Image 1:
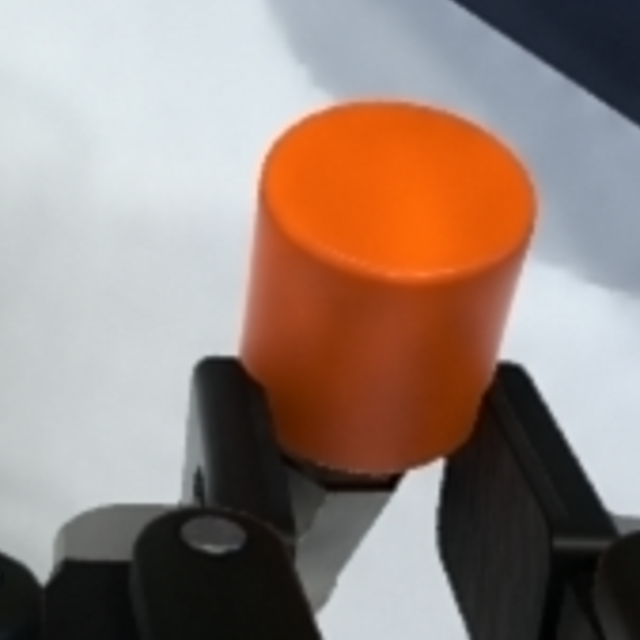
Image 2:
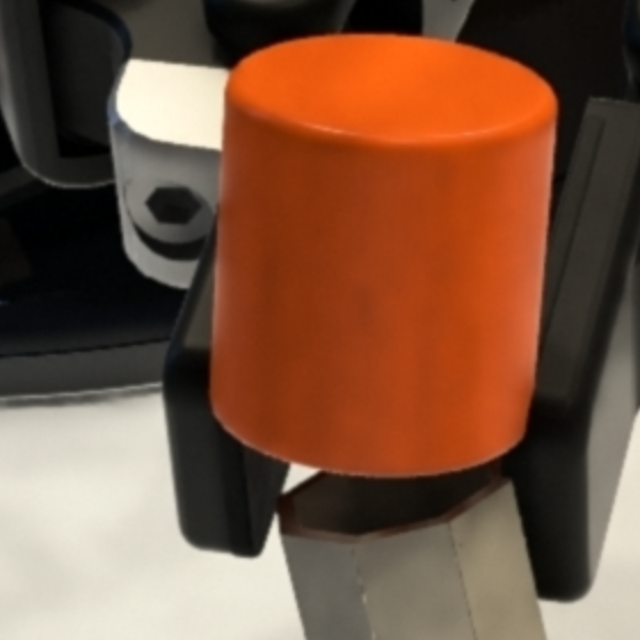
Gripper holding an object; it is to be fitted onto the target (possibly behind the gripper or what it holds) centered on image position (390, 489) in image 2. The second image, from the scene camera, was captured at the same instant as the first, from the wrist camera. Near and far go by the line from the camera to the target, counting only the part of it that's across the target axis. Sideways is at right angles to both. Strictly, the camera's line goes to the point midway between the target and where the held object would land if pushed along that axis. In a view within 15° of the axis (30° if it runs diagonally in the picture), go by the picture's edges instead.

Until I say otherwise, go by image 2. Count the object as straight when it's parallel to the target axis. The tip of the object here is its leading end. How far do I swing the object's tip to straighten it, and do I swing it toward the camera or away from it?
3°, toward the camera
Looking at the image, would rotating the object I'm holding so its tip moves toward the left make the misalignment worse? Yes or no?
Yes
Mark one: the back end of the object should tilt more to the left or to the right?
left
